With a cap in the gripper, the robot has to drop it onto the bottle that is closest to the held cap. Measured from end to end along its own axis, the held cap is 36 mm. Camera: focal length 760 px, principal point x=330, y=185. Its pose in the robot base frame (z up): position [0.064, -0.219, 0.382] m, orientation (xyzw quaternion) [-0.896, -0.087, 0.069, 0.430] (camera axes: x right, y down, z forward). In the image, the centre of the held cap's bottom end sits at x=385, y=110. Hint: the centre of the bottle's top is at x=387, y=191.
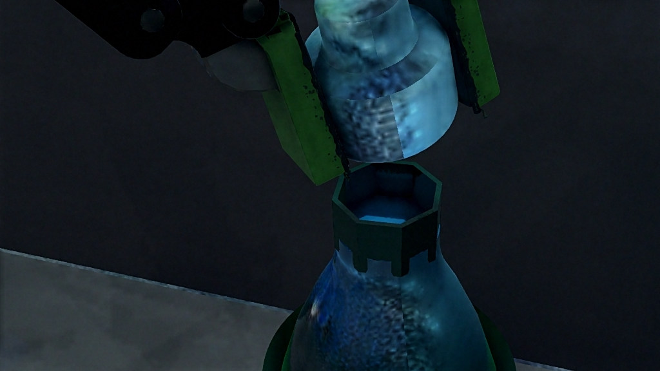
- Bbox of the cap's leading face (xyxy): [315, 61, 458, 166]
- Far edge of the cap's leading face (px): x=383, y=62
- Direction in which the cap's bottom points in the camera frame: [0.22, 0.62, 0.75]
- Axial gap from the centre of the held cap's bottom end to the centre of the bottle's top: 25 mm
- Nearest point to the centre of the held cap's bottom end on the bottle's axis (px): x=387, y=111
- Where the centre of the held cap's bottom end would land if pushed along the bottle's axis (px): x=385, y=190
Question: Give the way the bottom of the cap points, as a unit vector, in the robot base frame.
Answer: [0.12, 0.24, -0.96]
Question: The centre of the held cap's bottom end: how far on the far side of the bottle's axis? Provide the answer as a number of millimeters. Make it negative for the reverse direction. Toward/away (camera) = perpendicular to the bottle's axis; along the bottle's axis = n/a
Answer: 0
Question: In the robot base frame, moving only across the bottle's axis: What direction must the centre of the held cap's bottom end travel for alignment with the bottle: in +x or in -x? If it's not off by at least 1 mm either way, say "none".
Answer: none
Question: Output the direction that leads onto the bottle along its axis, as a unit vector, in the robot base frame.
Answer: [0.00, 0.00, -1.00]
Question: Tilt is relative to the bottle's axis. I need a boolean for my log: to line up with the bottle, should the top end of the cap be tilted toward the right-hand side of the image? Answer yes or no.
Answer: yes
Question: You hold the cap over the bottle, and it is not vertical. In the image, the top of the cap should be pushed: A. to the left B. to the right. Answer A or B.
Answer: B
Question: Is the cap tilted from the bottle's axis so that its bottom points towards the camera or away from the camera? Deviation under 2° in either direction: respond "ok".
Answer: Away
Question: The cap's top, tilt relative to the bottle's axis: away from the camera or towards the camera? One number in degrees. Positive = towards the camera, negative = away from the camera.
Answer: 13
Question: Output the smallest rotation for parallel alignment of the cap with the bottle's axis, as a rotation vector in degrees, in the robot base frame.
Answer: [-14, 7, 0]
